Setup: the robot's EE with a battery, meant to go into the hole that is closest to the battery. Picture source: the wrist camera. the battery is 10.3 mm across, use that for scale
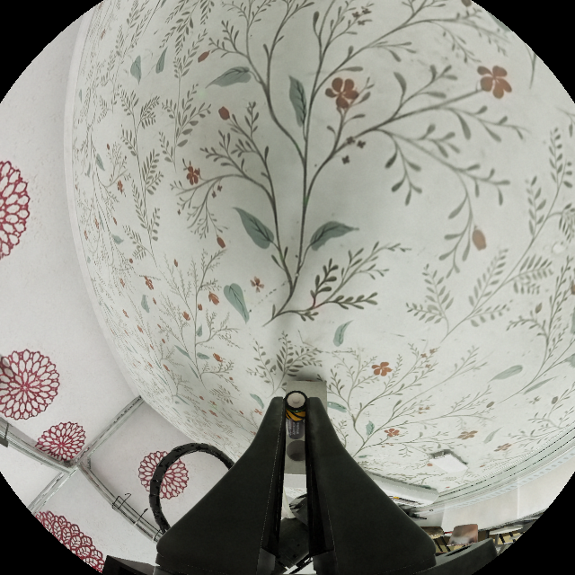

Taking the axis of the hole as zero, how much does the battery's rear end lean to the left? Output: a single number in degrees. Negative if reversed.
0

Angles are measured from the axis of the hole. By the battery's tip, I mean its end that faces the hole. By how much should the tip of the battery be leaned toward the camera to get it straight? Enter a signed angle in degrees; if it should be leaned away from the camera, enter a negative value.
6°

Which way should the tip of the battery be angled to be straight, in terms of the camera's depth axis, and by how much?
Toward the camera, 6°

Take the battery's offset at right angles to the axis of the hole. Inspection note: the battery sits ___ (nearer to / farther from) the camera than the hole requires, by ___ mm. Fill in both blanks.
Farther from, 3.8 mm

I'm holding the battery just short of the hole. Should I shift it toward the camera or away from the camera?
I should shift it toward the camera.

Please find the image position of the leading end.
[295, 431]

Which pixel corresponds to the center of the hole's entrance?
[298, 450]

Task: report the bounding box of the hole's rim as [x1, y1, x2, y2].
[286, 439, 310, 461]

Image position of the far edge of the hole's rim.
[299, 439]

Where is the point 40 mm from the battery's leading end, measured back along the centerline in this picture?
[296, 403]

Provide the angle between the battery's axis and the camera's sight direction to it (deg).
19 degrees

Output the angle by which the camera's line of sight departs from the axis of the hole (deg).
20 degrees

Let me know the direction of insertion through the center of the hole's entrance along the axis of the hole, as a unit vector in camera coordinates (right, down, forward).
[0.01, 0.87, 0.50]

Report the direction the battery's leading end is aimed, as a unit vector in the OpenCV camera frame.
[0.03, 0.81, 0.59]

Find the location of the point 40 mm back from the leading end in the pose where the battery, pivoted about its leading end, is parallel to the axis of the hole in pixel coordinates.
[296, 394]
